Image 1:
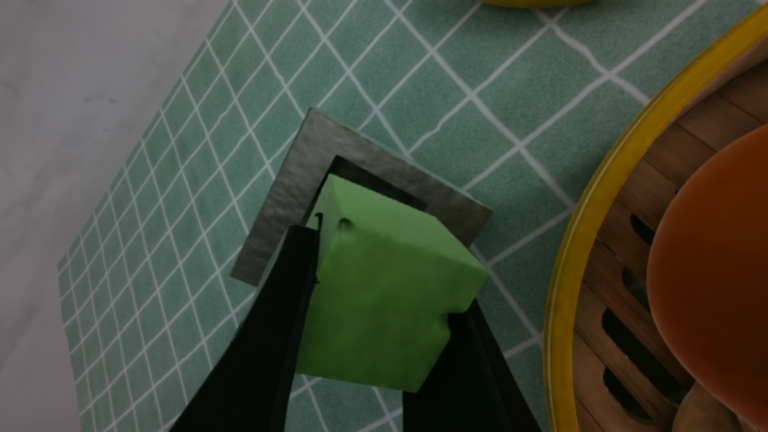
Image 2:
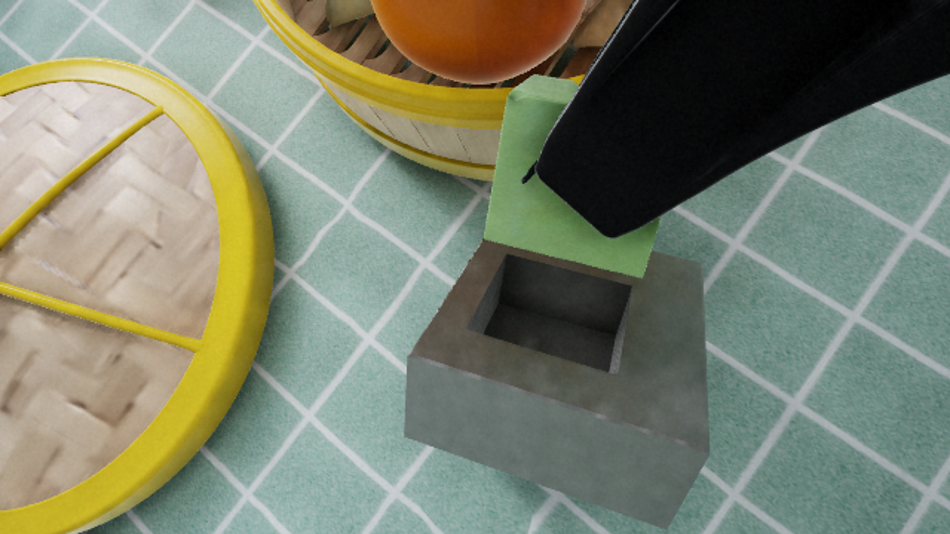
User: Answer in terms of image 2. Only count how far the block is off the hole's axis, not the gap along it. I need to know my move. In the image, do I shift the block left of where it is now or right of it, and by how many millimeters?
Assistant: Right of it, 1 mm

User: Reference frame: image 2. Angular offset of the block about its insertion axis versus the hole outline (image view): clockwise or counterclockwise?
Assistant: counterclockwise

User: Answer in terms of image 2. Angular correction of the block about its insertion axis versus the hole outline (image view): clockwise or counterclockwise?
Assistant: clockwise

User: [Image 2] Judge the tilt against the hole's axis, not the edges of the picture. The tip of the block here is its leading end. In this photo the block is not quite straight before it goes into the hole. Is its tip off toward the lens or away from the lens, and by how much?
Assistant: Toward the lens, 8.0°

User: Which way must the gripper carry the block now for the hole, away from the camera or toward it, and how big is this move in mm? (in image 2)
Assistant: Away from the camera, 1 mm.

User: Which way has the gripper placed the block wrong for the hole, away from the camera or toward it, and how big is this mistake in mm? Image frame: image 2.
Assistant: Toward the camera, 1 mm.
